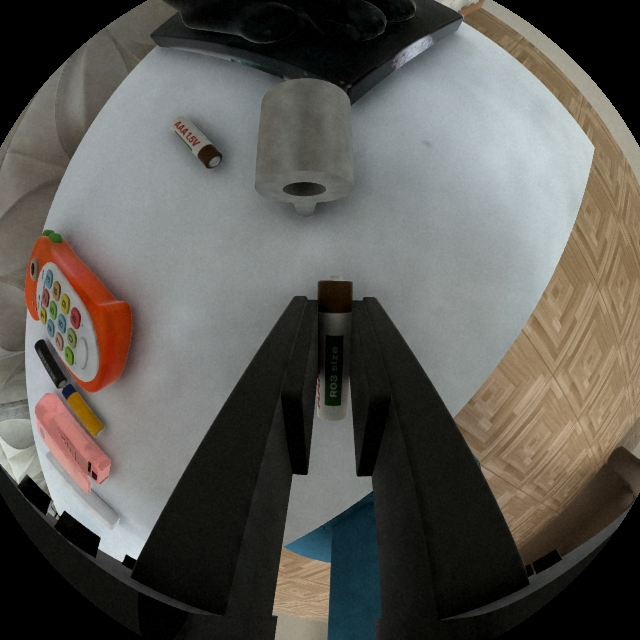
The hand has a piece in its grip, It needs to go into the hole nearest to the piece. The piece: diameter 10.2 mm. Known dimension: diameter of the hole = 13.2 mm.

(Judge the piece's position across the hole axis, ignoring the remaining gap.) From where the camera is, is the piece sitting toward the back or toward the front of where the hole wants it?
front
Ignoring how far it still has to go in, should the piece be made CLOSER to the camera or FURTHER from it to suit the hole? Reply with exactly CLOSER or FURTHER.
FURTHER
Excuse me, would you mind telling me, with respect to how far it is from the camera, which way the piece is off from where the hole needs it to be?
Too near the camera
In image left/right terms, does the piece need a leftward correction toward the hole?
Yes
